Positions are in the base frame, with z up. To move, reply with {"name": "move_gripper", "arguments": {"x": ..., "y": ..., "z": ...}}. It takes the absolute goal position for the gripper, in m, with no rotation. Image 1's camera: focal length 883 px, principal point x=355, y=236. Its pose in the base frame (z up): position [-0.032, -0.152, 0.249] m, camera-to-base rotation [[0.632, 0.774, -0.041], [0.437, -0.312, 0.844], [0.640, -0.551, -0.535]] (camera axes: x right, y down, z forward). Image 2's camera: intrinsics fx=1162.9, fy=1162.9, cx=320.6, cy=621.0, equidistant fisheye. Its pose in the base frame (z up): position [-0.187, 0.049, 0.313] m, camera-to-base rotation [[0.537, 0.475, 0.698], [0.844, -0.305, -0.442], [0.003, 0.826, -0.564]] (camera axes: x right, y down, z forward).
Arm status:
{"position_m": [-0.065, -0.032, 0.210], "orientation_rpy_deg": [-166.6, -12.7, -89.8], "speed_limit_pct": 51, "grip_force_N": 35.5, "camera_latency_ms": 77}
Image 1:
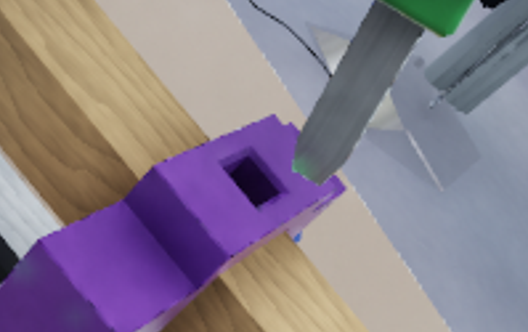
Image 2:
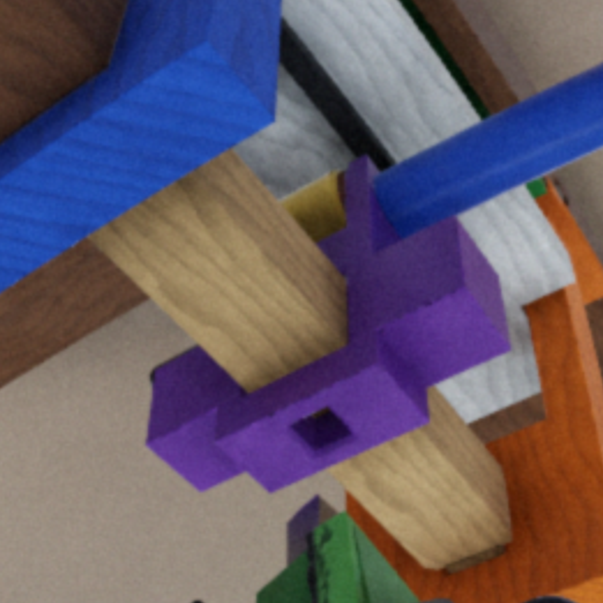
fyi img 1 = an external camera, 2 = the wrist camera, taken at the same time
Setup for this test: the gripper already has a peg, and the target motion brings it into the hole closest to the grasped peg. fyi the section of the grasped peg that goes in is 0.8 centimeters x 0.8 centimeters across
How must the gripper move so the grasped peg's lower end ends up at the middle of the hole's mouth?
{"name": "move_gripper", "arguments": {"x": -0.072, "y": -0.027, "z": 0.198}}
